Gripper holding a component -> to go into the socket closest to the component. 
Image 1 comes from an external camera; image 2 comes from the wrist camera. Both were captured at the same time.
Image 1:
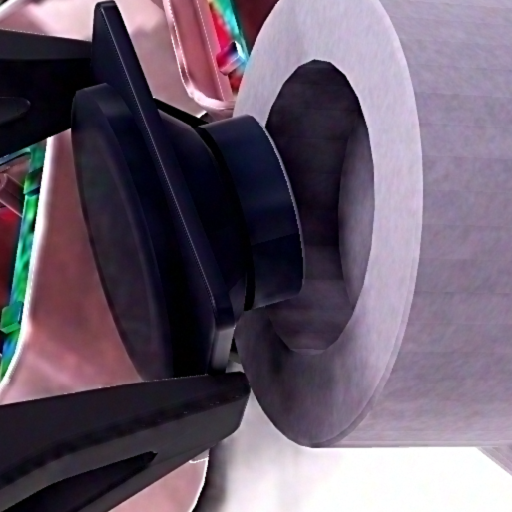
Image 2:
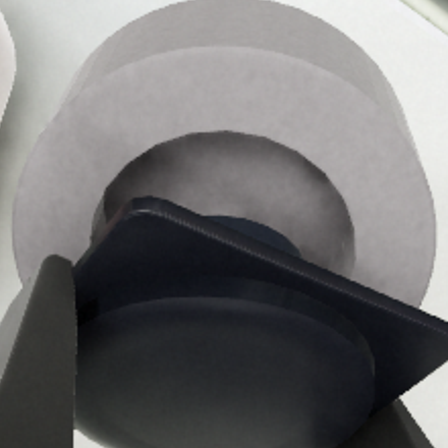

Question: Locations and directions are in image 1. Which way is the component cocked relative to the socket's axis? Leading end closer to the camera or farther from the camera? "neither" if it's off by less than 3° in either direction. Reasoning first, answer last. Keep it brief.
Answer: If it were straight, the component would be seen about 67° from end-on
It's seen about 76° from end-on
Its tail end leans 76 - 67 = 9° farther from the camera, so its leading end points closer to the camera
Answer: Closer
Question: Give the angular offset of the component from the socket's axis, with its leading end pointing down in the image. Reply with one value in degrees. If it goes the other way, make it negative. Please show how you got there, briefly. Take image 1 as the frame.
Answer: Leading end at [273, 204]
20 mm back along its center line: [143, 239]
If it were straight, that would be at [145, 199]
The difference has a component of 40.4 px down in the image
At about 6.94 px/mm, that's 40.4 / 6.94 = 5.8 mm
Its tail end leans asin(5.8 / 20) = 17° that way, so its leading end points up in the image
Answer: -17
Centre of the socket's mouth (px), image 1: [310, 207]
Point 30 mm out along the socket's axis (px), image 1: [118, 199]
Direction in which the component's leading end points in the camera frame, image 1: [0.94, -0.25, 0.25]
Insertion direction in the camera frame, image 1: [0.92, 0.05, 0.40]
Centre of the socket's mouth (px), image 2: [222, 254]
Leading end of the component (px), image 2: [218, 272]
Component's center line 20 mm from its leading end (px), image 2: [211, 377]
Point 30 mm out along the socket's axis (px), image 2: [211, 363]
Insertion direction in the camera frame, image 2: [0.14, -0.34, 0.93]
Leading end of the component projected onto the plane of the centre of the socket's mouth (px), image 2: [220, 253]
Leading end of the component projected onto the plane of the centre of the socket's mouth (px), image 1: [309, 205]
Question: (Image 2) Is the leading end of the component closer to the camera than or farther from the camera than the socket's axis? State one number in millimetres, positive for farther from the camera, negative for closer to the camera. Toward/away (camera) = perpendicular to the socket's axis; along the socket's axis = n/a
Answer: 0.0
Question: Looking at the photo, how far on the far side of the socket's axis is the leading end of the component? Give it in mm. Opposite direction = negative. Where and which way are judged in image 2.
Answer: 0.0
